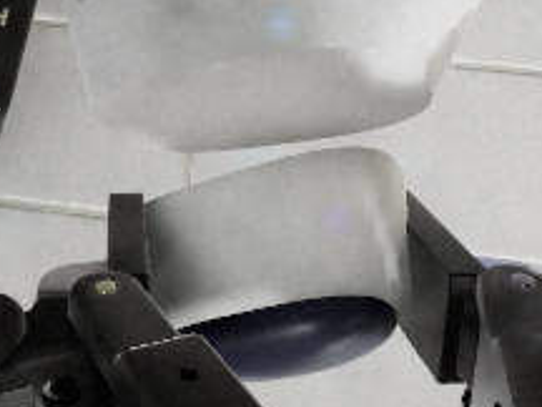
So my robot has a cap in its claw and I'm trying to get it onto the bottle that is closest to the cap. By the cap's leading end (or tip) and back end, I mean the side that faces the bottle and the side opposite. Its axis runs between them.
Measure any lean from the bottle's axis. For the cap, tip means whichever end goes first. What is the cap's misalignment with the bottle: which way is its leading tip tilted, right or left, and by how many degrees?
Left, 9 degrees
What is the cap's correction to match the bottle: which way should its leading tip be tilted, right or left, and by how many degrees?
Right, 9 degrees
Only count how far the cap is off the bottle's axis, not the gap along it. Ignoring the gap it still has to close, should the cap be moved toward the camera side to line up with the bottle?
Yes
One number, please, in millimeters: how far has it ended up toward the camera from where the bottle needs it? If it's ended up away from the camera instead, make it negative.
-32 mm
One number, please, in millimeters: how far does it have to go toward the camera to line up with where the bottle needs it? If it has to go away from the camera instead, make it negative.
+32 mm
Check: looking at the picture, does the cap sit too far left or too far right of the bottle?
Too far right
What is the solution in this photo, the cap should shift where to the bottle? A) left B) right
A
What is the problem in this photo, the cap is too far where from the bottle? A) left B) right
B
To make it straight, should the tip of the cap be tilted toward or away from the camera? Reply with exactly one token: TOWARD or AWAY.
TOWARD
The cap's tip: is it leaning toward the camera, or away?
away
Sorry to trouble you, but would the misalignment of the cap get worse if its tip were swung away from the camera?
Yes
